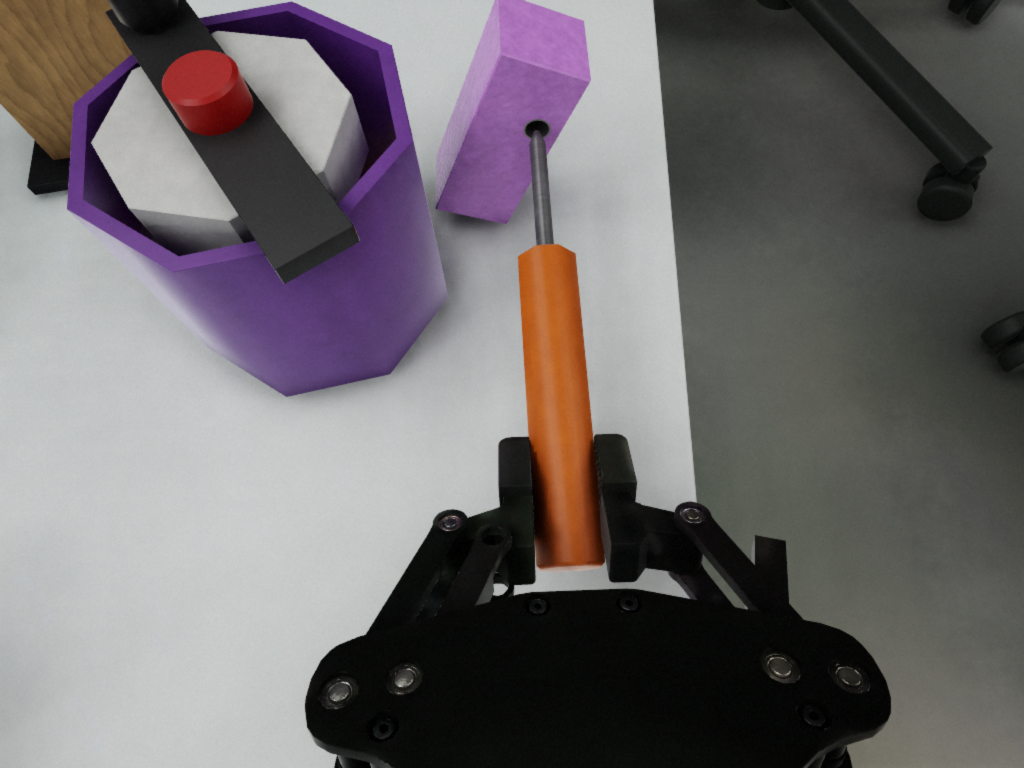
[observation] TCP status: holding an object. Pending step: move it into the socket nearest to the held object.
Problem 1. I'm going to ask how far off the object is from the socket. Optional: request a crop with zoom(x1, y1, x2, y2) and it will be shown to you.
zoom(490, 70, 620, 200)
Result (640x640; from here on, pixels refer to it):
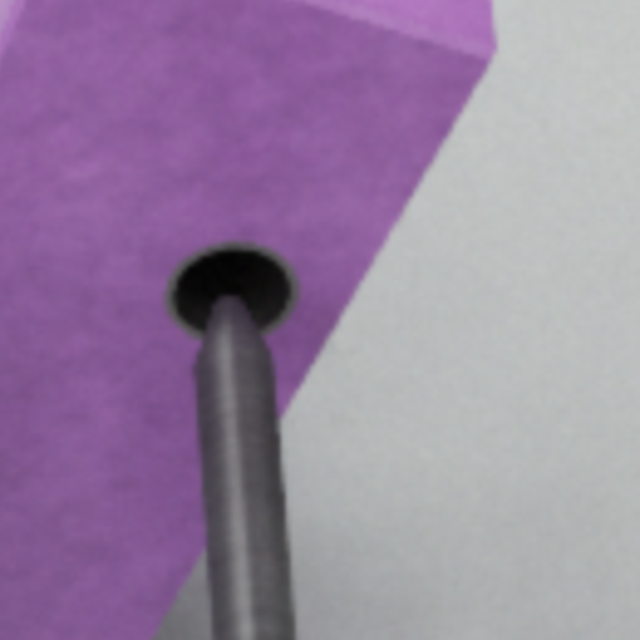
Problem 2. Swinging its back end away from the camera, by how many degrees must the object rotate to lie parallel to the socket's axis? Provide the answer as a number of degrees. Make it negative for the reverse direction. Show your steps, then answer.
If it were straight, the object would be seen about 45° from end-on
It's seen about 48° from end-on
Its back end leans 48 - 45 = 3° farther from the camera, so its leading end points closer to the camera
So: -3
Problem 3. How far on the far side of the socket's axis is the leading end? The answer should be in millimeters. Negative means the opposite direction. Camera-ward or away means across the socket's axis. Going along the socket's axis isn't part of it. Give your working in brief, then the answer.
Leading end at x=228, y=302, socket at x=231, y=294
Gap along the axis ≈ 3.7 mm
Pushed straight in, it lands at x=225, y=258
Its miss has a component of 36.4 px closer to the camera
Scale that way ≈ 12.07 px/mm
Offset = 36.4 / 12.07 = 3.0 mm
So: -3.0
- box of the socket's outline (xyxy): [173, 248, 290, 337]
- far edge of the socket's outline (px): x=234, y=337
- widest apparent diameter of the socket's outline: 117 px
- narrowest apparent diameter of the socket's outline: 88 px
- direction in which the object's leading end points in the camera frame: [-0.05, -0.94, 0.35]
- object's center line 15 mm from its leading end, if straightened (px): x=241, y=489
